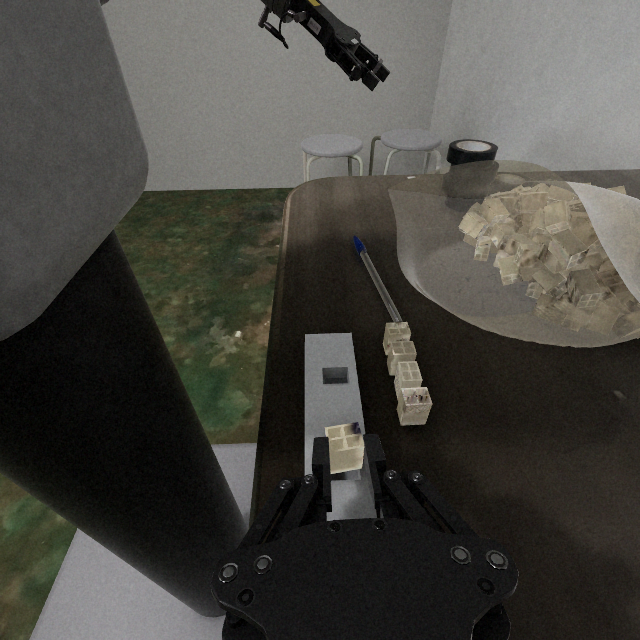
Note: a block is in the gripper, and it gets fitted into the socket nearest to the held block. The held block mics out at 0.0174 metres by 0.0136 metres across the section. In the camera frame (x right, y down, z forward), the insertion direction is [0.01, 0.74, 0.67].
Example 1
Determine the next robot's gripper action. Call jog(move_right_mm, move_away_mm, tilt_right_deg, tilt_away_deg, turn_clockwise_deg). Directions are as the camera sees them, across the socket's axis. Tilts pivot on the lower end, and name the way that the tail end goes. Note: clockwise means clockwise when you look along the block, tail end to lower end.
jog(0.1, -1.6, 1, 1, 8)
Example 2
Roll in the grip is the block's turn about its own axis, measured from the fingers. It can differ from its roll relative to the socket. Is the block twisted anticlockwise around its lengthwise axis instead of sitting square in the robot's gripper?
Yes
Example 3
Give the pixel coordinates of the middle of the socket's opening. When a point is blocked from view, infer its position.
(343, 467)
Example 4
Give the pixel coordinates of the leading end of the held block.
(343, 458)
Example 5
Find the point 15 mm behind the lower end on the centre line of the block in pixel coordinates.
(344, 445)
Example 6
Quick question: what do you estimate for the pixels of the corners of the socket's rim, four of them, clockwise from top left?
(326, 455), (357, 454), (360, 479), (327, 480)
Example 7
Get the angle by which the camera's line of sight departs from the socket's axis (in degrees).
25
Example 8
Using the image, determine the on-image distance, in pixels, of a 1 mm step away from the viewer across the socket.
1.8
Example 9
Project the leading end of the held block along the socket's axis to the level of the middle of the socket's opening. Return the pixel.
(343, 464)
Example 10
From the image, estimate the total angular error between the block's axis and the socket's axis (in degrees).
1
